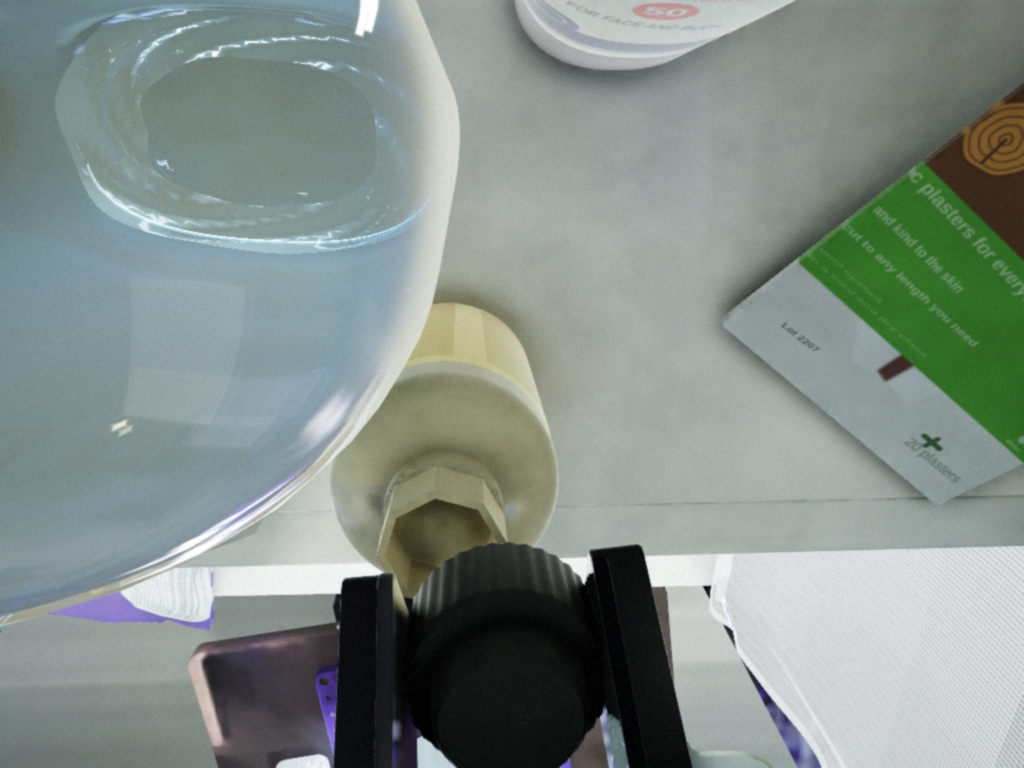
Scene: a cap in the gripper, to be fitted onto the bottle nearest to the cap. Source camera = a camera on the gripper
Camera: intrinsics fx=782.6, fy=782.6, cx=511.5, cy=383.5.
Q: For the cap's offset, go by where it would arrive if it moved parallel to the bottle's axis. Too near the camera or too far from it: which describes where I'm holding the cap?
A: Too far from it.

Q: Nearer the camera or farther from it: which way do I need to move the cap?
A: Nearer the camera.

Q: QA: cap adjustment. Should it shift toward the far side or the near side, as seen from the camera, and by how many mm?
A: Near side, 1 mm

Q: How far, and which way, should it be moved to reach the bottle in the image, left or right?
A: 9 mm left

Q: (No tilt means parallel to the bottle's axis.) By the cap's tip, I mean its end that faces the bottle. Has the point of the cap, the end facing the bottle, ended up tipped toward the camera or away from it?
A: Away from it

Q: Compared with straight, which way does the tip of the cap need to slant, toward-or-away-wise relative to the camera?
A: Toward the camera
